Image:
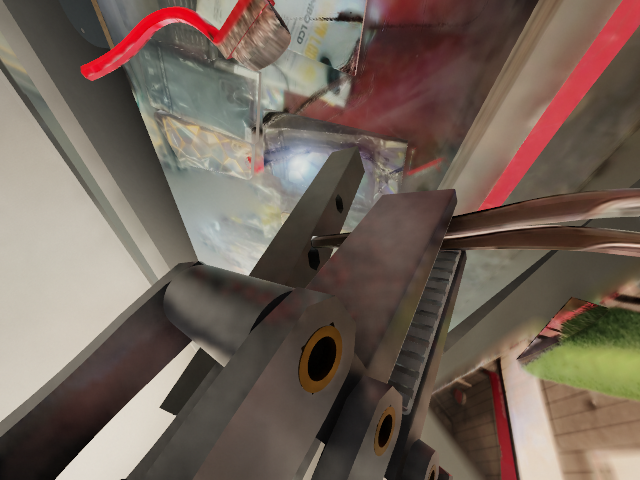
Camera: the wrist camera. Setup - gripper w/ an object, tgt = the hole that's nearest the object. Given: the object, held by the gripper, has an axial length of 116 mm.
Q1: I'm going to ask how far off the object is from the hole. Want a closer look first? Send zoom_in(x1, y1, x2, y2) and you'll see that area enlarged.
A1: zoom_in(270, 180, 370, 280)
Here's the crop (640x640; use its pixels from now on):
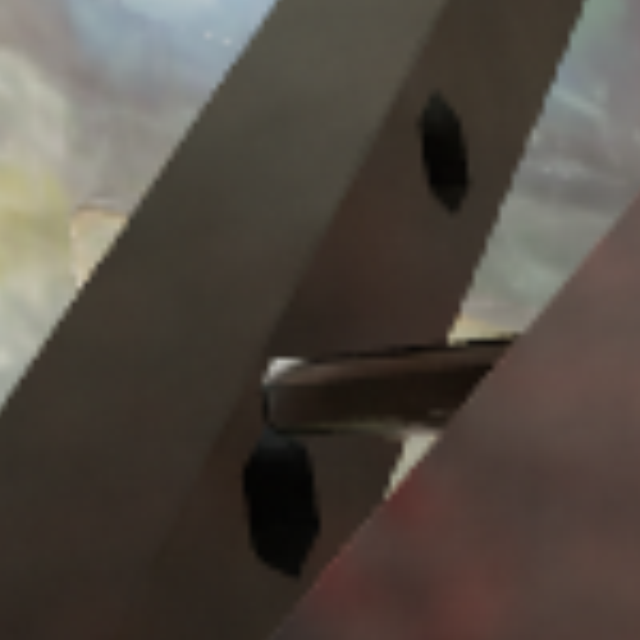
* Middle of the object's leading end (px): [279, 398]
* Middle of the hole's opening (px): [282, 501]
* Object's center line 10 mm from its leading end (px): [405, 391]
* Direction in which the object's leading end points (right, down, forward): [-0.83, 0.05, 0.55]
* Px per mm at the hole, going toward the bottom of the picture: 14.4
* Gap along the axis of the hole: 1.5 mm
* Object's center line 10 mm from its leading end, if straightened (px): [412, 389]
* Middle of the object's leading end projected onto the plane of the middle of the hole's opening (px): [259, 399]

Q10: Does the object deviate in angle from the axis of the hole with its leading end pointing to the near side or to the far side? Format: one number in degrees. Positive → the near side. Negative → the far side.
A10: -5

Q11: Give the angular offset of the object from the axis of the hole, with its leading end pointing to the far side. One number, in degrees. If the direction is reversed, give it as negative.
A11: 5

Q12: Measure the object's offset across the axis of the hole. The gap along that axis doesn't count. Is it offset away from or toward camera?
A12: Toward

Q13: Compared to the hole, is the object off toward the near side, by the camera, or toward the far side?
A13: Toward the near side, 2.4 mm.

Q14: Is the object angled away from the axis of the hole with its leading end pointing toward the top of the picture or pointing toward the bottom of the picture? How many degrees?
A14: 1° up

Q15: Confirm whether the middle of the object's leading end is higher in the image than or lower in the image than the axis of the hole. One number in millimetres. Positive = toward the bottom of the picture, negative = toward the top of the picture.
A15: -7.1

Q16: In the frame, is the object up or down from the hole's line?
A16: It's up from the line in the frame.
